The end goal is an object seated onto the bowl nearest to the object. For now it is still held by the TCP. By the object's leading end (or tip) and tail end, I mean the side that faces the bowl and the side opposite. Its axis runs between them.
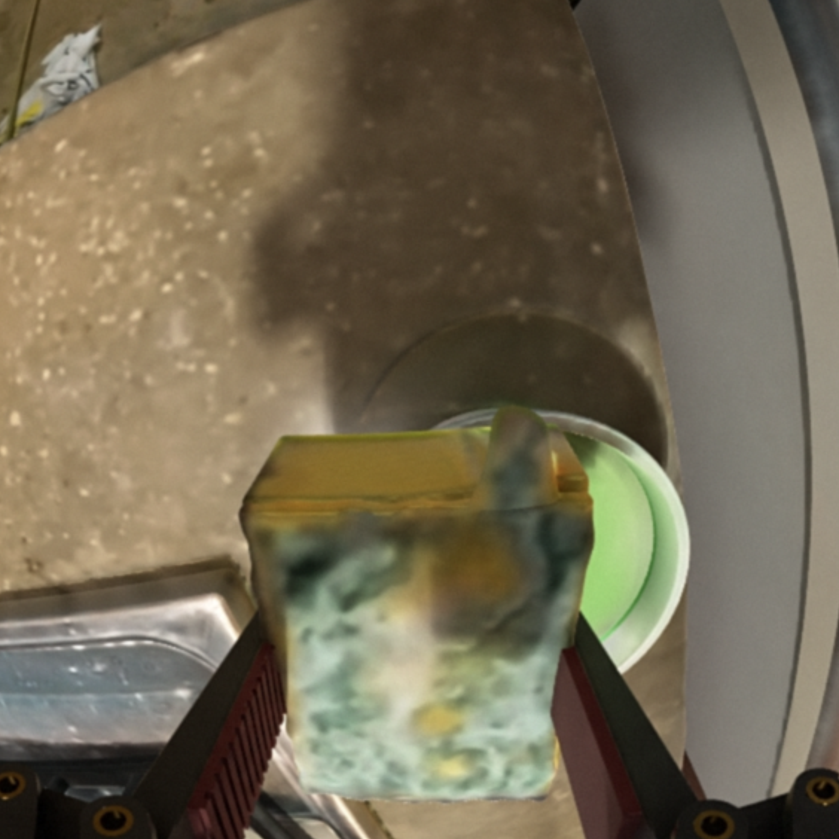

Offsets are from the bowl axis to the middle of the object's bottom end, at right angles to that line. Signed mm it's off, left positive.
27 mm

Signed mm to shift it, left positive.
-27 mm

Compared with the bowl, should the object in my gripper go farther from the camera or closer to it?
It should go farther from the camera.

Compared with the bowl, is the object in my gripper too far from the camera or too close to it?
It's too close to the camera.

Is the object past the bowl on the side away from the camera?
No
